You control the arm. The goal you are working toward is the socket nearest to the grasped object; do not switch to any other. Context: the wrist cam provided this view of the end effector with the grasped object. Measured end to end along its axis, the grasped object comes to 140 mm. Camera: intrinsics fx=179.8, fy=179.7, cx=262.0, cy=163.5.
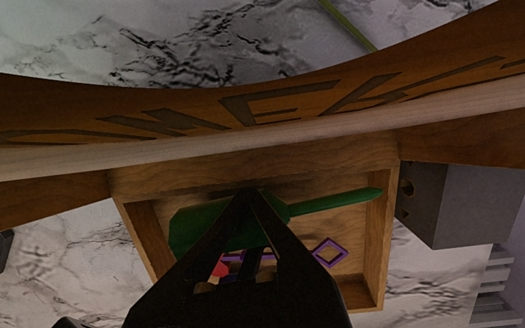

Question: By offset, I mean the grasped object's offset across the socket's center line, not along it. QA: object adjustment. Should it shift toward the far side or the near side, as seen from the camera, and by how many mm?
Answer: Far side, 4.8 mm
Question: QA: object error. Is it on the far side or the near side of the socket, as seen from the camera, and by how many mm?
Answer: Near side, 4.8 mm
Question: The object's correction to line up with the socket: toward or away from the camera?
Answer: Away
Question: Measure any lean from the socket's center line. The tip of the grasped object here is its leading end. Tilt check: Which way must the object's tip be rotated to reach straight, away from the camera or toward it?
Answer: The tip must be rotated 5° away from the camera.
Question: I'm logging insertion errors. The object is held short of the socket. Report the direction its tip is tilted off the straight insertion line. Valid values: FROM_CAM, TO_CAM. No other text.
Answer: TO_CAM
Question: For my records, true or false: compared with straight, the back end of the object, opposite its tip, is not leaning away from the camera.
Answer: False
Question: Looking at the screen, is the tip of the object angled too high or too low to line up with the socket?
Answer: Too high
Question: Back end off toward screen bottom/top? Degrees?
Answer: Toward screen bottom, 5°
